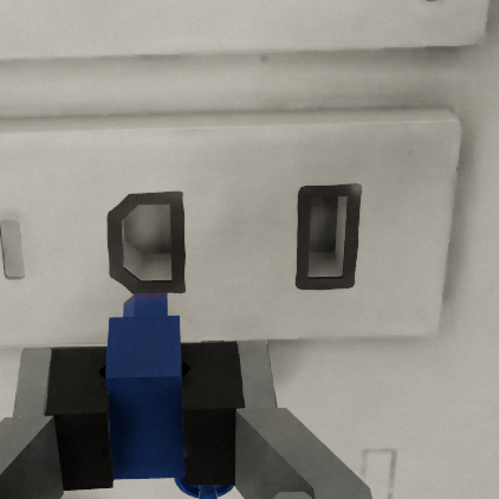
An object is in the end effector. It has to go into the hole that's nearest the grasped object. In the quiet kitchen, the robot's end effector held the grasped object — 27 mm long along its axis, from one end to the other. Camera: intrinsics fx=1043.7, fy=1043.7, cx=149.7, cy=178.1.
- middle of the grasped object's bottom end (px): (146, 331)
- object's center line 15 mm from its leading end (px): (146, 383)
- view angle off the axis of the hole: 30.5°
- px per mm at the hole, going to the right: 4.9
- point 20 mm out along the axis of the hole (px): (146, 299)
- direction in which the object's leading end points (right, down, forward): [0.00, -0.46, 0.89]
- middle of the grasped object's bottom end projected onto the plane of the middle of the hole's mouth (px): (146, 259)
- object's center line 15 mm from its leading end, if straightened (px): (146, 382)
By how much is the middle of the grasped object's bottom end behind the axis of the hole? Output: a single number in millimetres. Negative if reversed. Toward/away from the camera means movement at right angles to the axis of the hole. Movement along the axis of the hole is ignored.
3.5
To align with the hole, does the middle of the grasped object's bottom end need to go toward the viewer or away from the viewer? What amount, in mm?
3.5 mm toward
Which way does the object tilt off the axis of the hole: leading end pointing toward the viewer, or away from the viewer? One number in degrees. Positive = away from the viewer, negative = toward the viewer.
-0.6
